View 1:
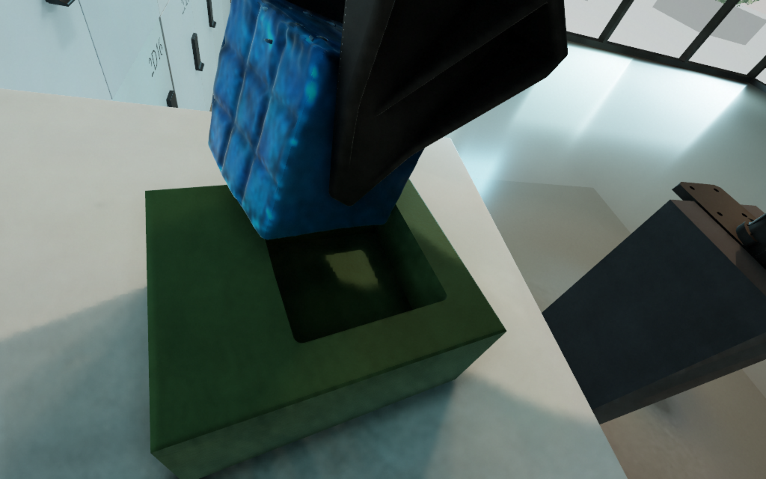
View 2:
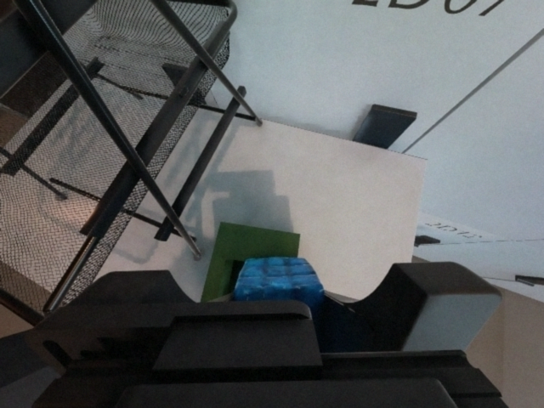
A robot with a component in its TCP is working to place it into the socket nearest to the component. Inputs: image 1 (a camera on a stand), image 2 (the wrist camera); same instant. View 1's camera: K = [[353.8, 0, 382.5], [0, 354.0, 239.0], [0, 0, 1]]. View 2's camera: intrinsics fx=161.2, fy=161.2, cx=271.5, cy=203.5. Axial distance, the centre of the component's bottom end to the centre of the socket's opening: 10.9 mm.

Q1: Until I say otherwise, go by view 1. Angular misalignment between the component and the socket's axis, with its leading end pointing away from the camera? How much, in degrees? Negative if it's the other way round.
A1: -13
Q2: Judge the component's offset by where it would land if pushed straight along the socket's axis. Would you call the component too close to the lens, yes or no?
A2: No
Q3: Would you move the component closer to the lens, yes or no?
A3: Yes
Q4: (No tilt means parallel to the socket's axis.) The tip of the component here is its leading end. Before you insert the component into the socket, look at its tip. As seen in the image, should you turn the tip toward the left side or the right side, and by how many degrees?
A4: The right side, 10 degrees
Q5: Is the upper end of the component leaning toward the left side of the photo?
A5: No
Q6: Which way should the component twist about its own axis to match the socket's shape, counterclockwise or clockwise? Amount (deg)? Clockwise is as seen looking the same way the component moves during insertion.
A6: Clockwise, 10°
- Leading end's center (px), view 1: (298, 187)
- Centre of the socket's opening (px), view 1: (350, 251)
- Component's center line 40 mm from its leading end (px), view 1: (329, 95)
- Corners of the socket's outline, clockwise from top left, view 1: (255, 202), (387, 190), (451, 302), (293, 345)
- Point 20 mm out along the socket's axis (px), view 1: (359, 217)
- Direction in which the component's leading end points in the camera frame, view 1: [-0.40, 0.75, 0.52]
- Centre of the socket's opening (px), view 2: (248, 294)
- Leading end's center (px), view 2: (276, 286)
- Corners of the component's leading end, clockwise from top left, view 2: (246, 258), (305, 256), (308, 314), (247, 316)
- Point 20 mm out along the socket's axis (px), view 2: (243, 299)
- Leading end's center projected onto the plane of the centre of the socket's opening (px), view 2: (277, 284)
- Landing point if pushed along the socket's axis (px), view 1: (296, 205)
